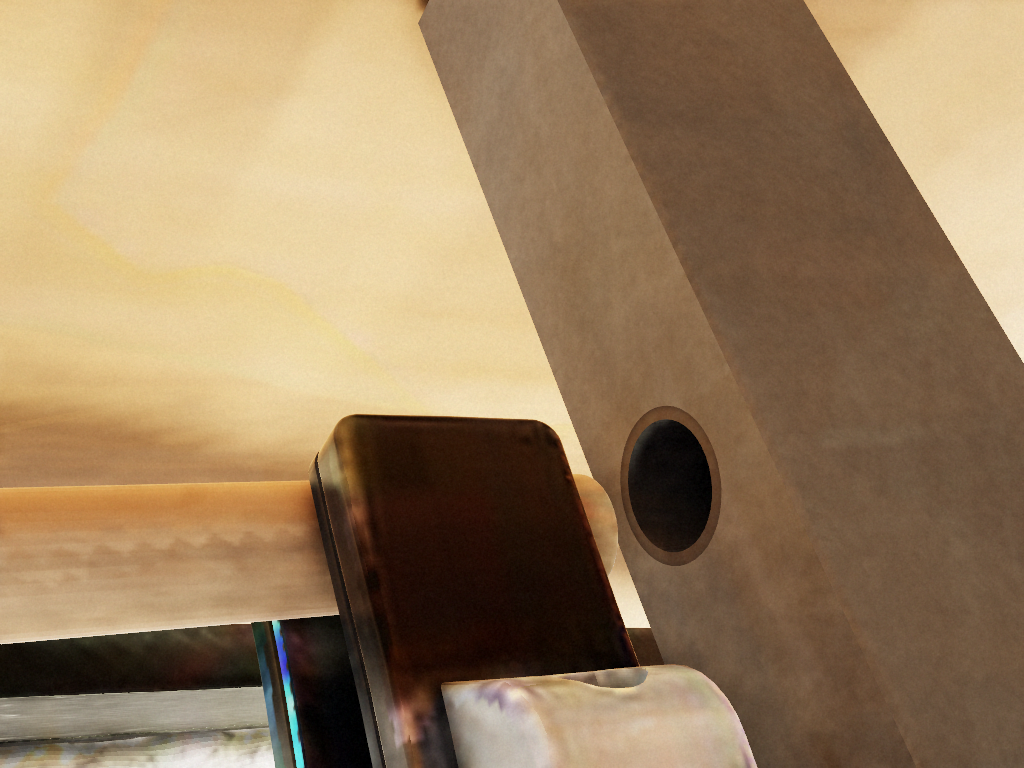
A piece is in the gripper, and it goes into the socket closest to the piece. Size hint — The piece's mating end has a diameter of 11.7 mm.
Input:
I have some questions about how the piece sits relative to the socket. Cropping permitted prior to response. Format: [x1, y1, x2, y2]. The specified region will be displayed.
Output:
[300, 218, 850, 768]
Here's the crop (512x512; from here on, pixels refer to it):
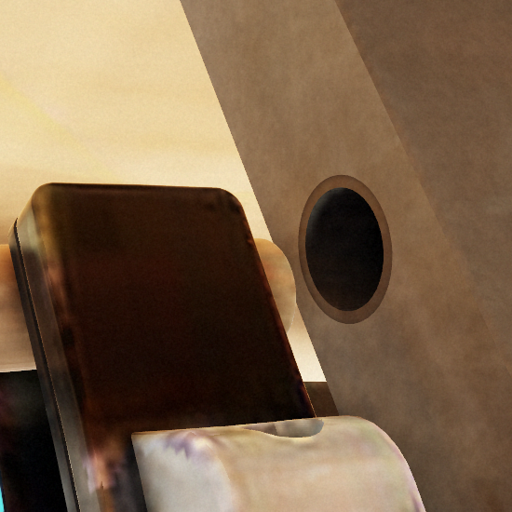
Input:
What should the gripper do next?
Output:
Shift the piece 3.9 mm up in the image and 4.9 mm towards the camera. Then push it straight in.
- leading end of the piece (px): [266, 293]
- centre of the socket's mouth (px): [342, 249]
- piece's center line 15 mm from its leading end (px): [142, 299]
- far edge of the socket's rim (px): [305, 253]
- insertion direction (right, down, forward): [0.85, -0.01, 0.52]
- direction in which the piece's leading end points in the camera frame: [0.85, 0.02, 0.53]
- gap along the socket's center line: 6.8 mm
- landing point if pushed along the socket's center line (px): [317, 288]
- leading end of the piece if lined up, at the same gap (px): [290, 252]
